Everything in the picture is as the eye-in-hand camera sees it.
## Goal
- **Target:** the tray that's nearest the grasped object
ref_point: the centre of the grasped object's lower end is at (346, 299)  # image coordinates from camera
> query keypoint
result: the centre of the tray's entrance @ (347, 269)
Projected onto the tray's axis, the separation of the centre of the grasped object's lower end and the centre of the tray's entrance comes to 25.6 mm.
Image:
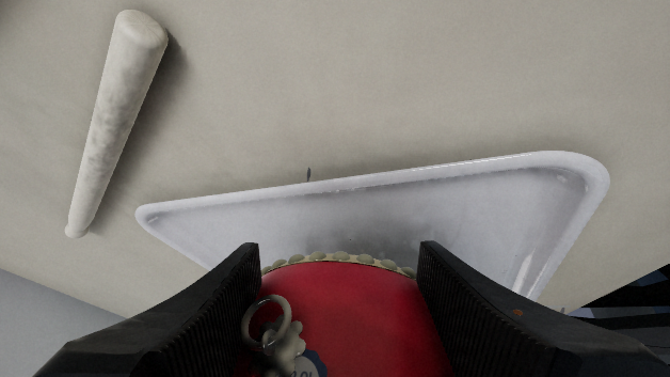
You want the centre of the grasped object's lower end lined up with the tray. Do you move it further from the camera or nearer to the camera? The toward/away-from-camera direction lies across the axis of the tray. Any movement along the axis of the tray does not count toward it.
further
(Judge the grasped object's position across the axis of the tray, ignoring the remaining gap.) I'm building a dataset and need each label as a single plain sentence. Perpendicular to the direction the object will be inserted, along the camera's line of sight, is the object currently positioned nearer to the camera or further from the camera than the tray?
It is positioned nearer to the camera.
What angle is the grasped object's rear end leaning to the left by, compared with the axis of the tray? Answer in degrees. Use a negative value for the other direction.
-0.1
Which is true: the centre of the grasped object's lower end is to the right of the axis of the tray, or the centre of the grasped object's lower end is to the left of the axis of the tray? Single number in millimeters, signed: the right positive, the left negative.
0.5
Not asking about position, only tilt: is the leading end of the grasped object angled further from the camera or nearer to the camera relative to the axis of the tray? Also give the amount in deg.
further, 9.2°
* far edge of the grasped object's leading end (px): (343, 330)
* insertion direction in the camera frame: [0.12, -0.77, 0.63]
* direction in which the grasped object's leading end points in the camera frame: [0.12, -0.66, 0.74]
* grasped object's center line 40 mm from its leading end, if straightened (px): (340, 374)
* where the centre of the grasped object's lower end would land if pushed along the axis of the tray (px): (349, 261)
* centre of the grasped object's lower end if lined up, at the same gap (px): (344, 305)
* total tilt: 9.2°
